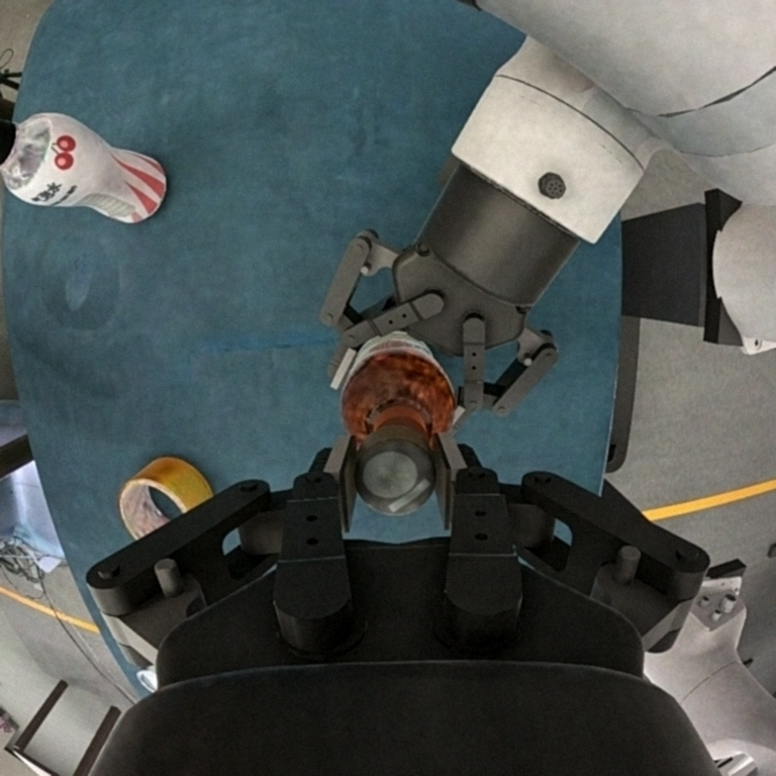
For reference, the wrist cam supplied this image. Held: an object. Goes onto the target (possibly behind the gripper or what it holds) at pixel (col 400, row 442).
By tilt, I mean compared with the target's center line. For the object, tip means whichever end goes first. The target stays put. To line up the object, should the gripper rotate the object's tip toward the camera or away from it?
Rotate the tip 5° toward the camera.

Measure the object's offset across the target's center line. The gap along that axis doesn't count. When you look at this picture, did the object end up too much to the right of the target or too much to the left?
left

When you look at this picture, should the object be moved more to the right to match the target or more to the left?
right

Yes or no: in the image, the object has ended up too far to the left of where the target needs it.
Yes
